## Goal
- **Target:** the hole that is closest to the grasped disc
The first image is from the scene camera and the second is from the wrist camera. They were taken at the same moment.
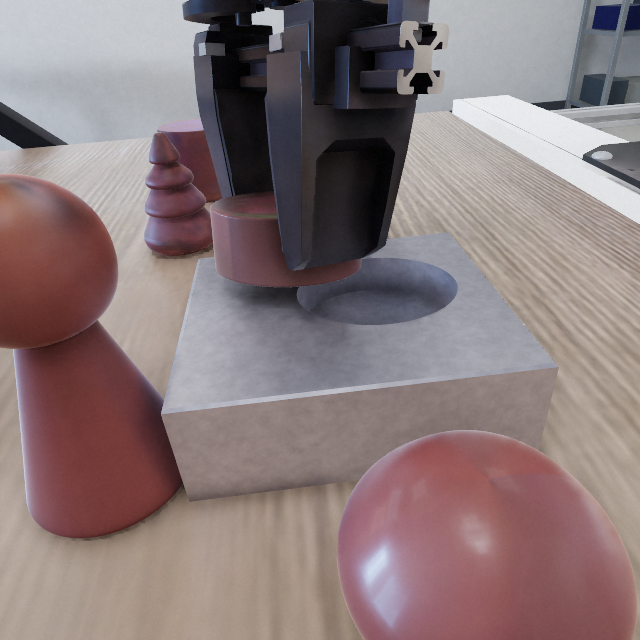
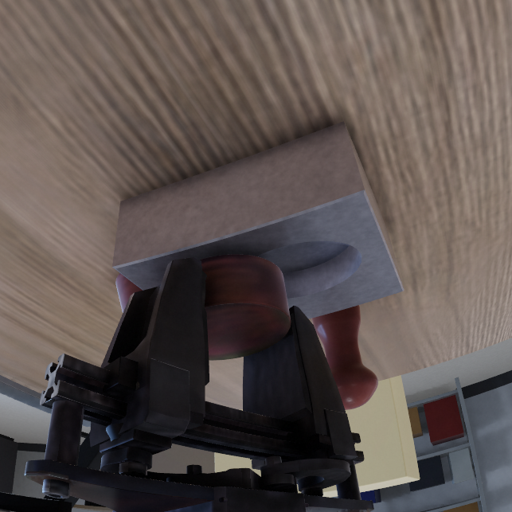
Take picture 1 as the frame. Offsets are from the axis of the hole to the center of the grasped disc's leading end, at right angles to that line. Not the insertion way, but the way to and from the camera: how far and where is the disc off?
8 mm too far from the camera
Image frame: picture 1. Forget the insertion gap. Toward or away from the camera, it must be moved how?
Toward the camera
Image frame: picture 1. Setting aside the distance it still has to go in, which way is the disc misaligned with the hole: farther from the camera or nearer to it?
Farther
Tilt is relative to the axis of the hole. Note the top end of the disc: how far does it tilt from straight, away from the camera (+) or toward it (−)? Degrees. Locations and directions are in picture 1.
7°
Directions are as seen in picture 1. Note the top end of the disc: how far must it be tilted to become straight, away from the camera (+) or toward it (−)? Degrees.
-7°
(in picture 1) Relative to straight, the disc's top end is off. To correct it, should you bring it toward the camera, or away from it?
toward
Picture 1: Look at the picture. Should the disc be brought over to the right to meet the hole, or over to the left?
right
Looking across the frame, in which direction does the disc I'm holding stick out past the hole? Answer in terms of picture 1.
To the left.
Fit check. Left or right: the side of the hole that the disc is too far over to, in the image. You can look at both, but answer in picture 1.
Left
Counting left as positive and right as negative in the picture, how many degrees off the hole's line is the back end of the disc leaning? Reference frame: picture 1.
-3°
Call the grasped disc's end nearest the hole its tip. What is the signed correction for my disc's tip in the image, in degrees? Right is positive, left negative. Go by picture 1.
3°
